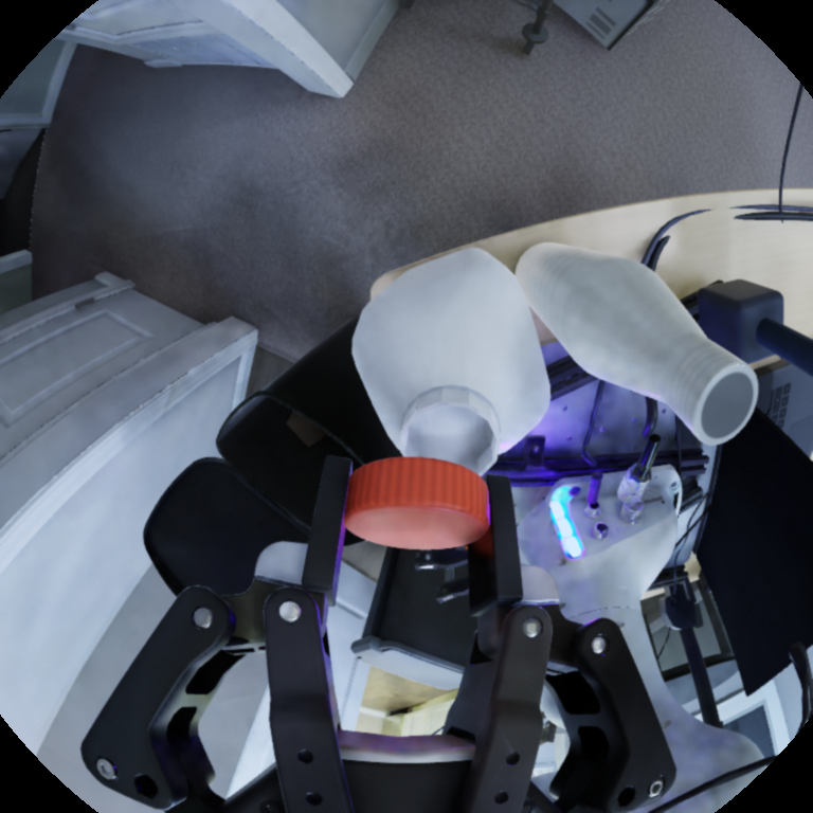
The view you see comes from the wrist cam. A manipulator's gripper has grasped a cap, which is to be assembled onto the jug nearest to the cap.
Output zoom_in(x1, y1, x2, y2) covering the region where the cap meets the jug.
zoom_in(290, 360, 540, 610)
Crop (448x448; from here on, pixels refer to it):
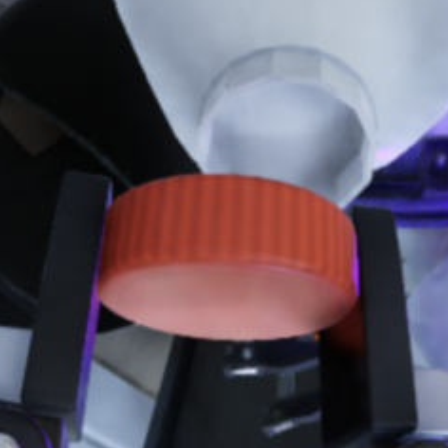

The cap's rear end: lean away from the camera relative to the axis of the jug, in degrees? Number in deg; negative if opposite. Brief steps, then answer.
Leading end at (228, 231)
10 mm back along its center line: (224, 290)
If it were straight, that would be at (220, 276)
The difference has a component of 17.8 px farther from the camera
At about 4.52 px/mm, that's 17.8 / 4.52 = 3.9 mm
Its rear end leans asin(3.9 / 10) = 23° that way, so its leading end points closer to the camera
Answer: 23

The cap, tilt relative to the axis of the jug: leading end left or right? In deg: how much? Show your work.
Leading end at (228, 231)
10 mm back along its center line: (224, 290)
If it were straight, that would be at (220, 276)
The difference has a component of 5.5 px right
At about 6.72 px/mm, that's 5.5 / 6.72 = 0.8 mm
Its rear end leans asin(0.8 / 10) = 5° that way, so its leading end points left
Answer: Left, 5°

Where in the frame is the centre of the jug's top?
(287, 155)

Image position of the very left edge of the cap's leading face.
(104, 222)

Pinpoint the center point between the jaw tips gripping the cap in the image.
(224, 219)

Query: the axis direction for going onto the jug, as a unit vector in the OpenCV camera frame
[0.14, -0.47, 0.87]

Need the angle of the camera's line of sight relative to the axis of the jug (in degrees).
35°

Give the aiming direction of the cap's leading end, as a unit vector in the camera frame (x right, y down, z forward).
[0.07, -0.79, 0.61]

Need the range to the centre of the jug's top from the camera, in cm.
11.8 cm

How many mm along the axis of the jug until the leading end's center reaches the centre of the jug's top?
22.7 mm

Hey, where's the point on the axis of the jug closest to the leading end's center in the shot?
(281, 237)

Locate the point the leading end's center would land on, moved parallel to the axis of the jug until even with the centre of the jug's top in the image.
(242, 151)
